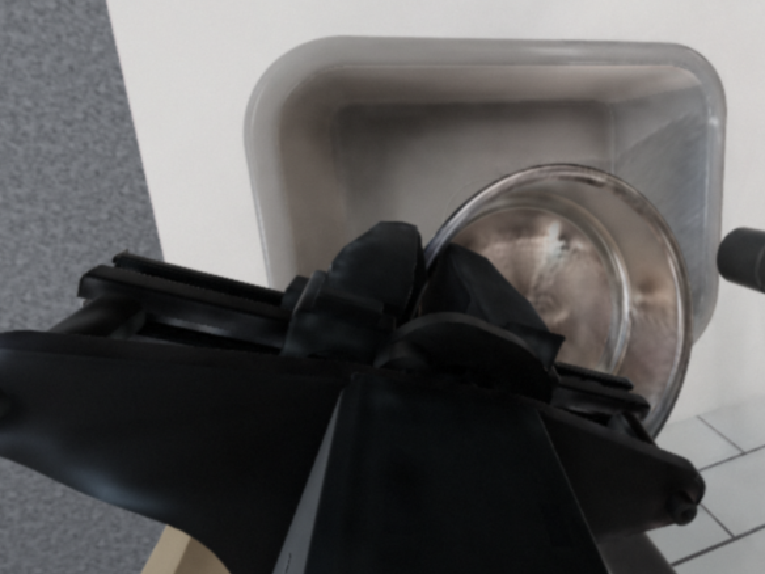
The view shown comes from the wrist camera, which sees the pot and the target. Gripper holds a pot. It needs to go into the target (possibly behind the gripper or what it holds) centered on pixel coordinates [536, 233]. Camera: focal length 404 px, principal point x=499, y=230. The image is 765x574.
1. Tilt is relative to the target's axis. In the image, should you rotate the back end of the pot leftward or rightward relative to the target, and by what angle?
Leftward, 5.5°

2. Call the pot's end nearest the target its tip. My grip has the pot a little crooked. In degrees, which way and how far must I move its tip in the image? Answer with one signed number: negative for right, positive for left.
-5.5°

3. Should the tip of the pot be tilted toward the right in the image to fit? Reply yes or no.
yes

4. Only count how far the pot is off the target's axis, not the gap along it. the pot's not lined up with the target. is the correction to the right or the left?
to the right

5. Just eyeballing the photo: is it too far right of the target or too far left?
It's too far left.

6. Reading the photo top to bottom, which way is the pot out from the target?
Toward the bottom

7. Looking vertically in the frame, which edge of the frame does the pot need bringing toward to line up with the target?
The top edge

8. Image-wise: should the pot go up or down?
Up

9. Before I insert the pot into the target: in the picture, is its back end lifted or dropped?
Lifted

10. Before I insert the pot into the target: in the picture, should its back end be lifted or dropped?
Dropped
